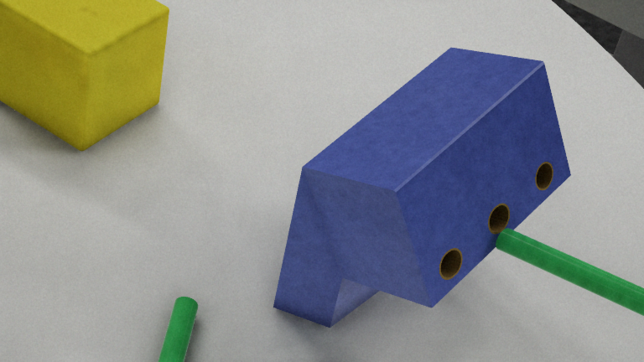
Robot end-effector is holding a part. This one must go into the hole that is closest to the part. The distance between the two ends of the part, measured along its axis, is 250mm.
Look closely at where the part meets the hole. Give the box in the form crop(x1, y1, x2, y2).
crop(470, 180, 580, 290)
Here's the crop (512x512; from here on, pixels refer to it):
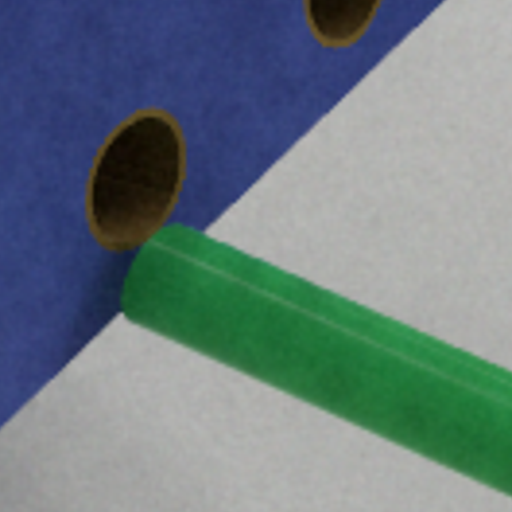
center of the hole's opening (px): x=136, y=179
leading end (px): x=157, y=274
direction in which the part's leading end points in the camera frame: [-0.71, -0.34, 0.61]
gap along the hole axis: 2.5 mm
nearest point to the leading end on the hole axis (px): x=162, y=186
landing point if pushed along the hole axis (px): x=131, y=267
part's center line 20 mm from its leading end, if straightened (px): x=374, y=334
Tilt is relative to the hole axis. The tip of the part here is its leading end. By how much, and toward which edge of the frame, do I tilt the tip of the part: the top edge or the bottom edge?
8° toward the bottom edge
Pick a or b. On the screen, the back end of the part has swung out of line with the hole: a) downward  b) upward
a
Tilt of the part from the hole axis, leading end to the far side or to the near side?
near side
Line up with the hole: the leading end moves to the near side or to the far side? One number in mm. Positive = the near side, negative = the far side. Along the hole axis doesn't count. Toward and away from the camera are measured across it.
2.2
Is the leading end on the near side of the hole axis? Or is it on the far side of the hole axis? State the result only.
far side
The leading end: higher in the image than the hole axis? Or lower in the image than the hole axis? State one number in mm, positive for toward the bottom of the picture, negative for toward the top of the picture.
6.3
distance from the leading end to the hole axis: 6.7 mm
